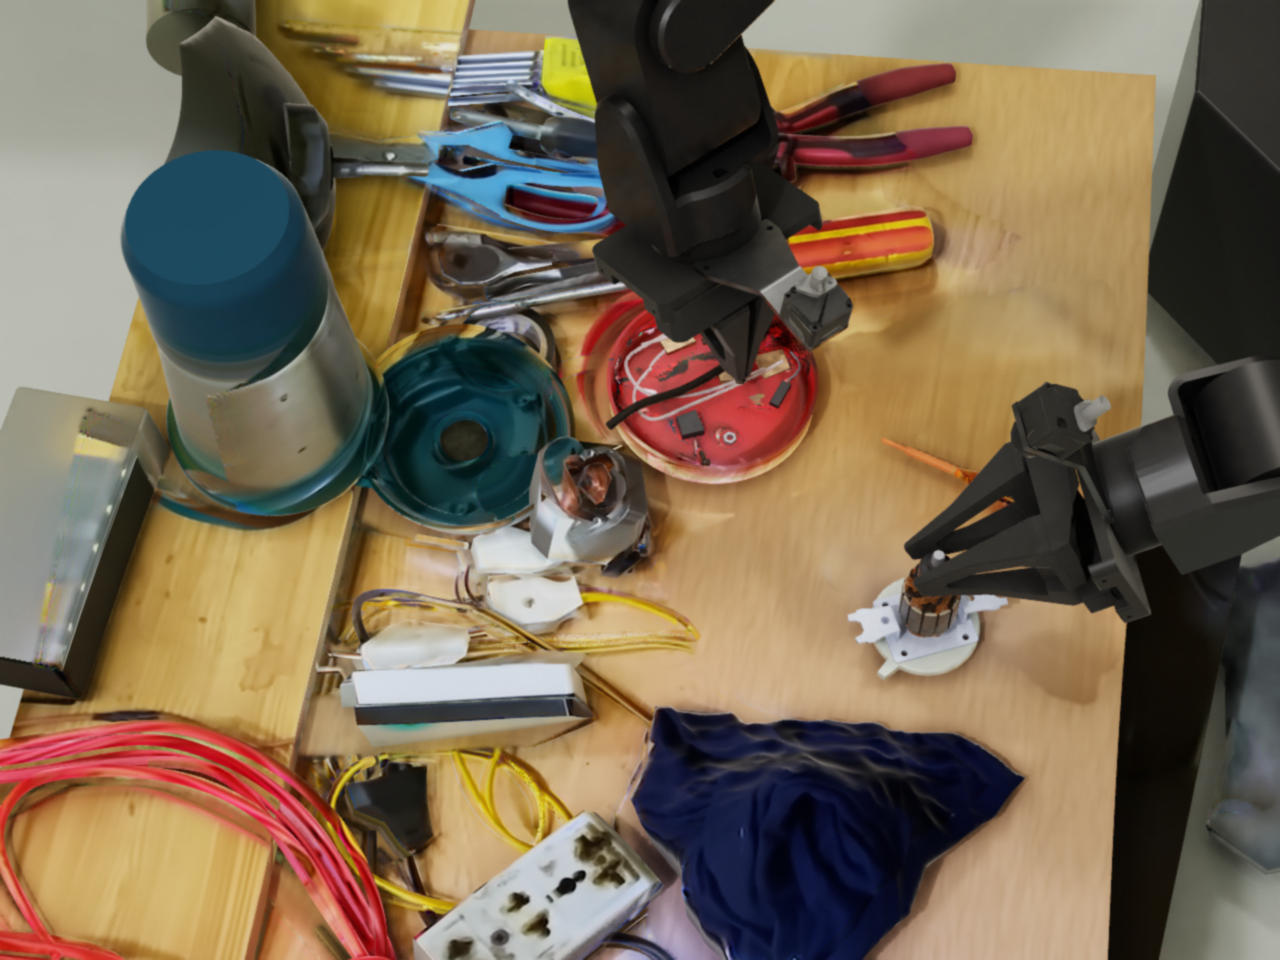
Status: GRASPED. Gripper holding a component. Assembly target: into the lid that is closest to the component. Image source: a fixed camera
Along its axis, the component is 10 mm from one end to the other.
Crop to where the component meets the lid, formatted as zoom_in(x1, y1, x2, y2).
zoom_in(580, 160, 980, 560)
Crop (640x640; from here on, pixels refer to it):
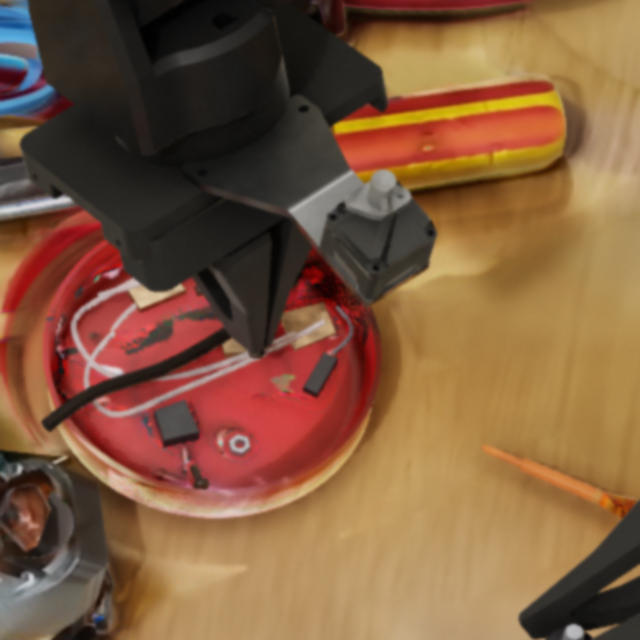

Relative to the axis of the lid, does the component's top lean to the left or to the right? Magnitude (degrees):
Can't tell exactly from this view: probably between 38° left and 4° right. A closer look or another angle would help.

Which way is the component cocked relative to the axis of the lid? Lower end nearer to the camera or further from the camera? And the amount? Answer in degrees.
Can't tell exactly from this view: somewhere between 26° nearer and 16° further. A closer look or another angle would help.
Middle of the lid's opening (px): (212, 351)
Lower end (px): (256, 353)
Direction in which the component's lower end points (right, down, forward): [0.03, 0.55, 0.83]

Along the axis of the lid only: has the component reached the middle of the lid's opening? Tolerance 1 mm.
Yes
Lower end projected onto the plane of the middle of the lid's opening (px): (256, 355)
